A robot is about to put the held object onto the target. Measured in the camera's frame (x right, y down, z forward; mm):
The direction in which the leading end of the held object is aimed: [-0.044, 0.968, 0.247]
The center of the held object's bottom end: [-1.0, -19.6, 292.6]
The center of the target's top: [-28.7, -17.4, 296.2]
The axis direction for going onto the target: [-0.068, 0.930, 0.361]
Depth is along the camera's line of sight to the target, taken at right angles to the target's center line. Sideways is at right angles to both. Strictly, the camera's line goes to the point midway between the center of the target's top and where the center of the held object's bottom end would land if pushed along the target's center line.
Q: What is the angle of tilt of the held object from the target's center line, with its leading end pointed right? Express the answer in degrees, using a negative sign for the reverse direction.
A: 1
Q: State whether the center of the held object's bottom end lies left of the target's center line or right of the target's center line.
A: Right
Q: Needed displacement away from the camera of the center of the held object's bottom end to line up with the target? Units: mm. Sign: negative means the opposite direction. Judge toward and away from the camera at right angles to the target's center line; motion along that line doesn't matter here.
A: 3.4
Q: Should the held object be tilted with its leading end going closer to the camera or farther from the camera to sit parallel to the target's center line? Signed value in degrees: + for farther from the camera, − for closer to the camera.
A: 7
